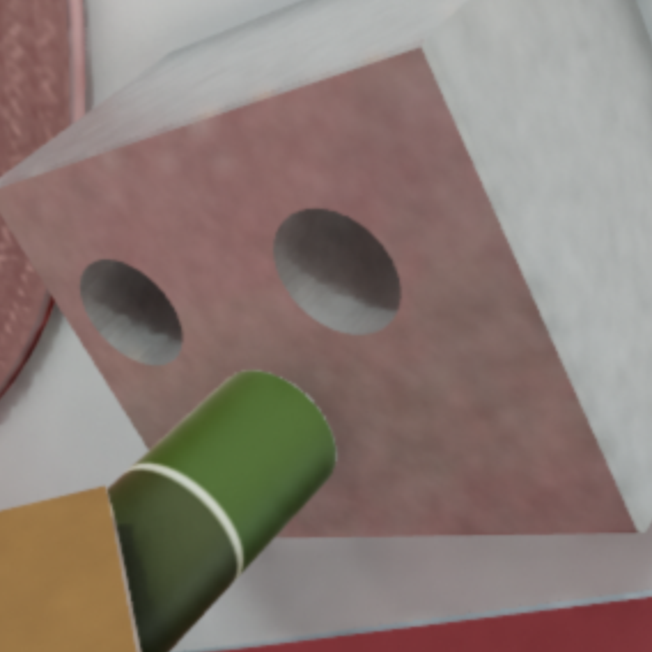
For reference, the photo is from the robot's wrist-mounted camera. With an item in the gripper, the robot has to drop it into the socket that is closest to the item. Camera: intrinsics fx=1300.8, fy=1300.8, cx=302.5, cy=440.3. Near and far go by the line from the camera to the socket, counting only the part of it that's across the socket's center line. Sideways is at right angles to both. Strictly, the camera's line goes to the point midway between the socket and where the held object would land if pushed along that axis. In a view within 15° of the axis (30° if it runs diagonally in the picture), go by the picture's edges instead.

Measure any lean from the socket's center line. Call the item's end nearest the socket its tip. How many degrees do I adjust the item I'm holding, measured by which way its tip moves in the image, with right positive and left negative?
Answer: -3°
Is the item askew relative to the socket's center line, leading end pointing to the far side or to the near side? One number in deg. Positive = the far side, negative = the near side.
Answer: 0
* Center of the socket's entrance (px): (335, 273)
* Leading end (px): (288, 418)
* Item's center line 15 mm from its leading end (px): (198, 508)
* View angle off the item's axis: 52°
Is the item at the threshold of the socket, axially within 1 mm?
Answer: No
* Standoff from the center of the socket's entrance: 21 mm
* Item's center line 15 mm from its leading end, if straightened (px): (204, 514)
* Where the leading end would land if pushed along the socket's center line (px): (386, 306)
